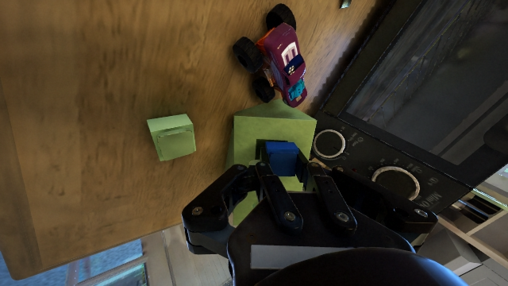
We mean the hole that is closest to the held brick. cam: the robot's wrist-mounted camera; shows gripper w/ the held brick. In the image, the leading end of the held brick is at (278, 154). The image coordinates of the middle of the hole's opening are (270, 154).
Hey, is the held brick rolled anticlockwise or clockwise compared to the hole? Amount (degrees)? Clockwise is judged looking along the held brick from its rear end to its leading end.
Anticlockwise, 2°
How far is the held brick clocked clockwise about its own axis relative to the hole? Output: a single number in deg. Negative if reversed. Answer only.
-2
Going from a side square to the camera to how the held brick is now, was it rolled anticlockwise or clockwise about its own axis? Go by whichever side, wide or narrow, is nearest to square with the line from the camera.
Clockwise
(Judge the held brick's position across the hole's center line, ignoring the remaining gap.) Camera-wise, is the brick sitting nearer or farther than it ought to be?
farther
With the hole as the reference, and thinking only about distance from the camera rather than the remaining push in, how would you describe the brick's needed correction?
Closer to the camera
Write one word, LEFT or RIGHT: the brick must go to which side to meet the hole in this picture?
LEFT
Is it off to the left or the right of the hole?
right
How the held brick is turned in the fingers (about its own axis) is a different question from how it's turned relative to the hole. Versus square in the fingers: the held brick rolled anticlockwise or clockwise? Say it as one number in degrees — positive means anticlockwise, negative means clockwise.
0
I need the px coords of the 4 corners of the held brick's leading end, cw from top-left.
(265, 141), (294, 142), (290, 167), (264, 166)
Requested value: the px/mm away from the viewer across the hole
0.8
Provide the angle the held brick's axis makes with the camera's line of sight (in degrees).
28°
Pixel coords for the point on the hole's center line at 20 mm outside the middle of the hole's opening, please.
(272, 162)
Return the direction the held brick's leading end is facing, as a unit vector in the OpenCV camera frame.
[-0.01, -0.37, 0.93]
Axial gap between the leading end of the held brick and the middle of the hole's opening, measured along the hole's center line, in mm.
Hard to tell from this far: roughly 0 to 7 mm. A closer look would help.
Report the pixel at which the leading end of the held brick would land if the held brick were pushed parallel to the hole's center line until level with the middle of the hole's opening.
(278, 154)
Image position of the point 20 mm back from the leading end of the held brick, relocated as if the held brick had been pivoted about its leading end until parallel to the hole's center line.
(281, 163)
